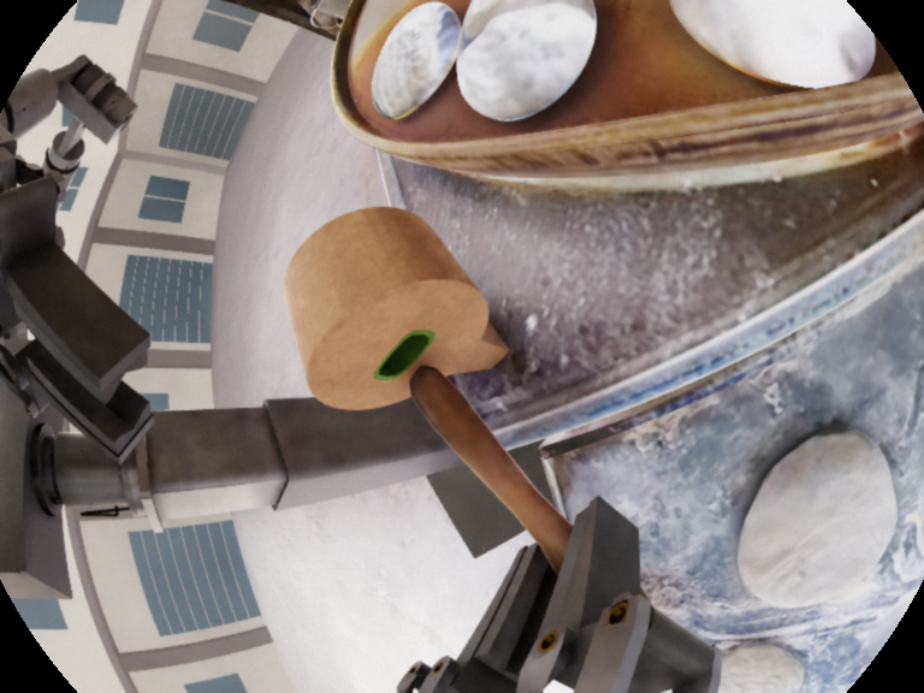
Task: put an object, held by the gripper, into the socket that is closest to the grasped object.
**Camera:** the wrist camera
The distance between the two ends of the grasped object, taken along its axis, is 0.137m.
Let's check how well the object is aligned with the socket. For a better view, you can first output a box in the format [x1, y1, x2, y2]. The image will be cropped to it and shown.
[320, 260, 560, 500]
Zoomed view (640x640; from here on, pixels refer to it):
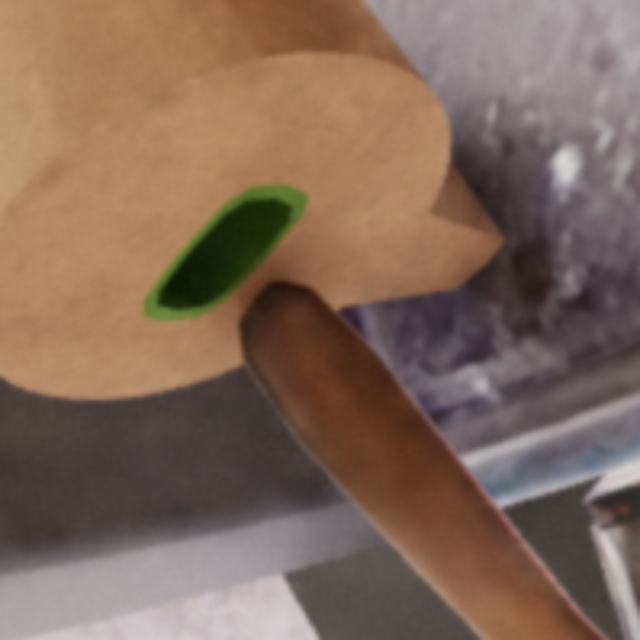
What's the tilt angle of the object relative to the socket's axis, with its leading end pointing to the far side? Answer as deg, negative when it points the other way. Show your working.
If it were straight, the object would be seen about 63° from end-on
It's seen about 66° from end-on
Its tail end leans 66 - 63 = 3° to the far side, so its leading end points to the near side
Answer: -3
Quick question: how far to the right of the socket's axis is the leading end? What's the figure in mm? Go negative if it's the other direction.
1.4
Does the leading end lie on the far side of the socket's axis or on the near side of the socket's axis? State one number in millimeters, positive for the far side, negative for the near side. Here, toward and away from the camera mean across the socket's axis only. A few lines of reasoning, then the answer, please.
Leading end at (256, 299), socket at (223, 256)
Gap along the axis ≈ 1.1 mm
Pushed straight in, it lands at (253, 293)
Its miss has a component of 46.5 px to the far side
Scale that way ≈ 3.15 px/mm
Offset = 46.5 / 3.15 = 14.8 mm
Answer: 14.8
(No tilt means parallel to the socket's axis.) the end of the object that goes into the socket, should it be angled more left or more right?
right
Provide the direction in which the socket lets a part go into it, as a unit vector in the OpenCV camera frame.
[-0.47, -0.75, 0.46]
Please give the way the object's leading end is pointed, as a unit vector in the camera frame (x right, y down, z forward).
[-0.63, -0.68, 0.38]
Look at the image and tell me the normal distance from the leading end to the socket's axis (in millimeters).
14.8 mm
